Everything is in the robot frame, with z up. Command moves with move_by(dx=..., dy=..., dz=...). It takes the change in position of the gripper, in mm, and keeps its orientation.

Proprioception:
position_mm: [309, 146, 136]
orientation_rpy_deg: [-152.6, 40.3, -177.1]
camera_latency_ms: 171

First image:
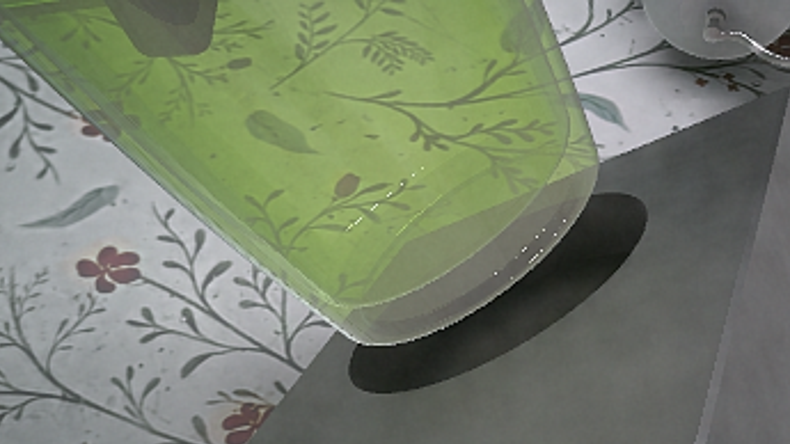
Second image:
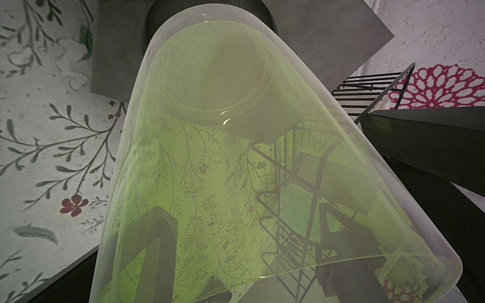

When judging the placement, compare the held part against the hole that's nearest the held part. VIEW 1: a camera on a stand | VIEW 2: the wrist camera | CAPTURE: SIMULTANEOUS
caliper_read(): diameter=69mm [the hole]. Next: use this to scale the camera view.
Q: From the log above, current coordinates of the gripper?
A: [309, 146, 136]
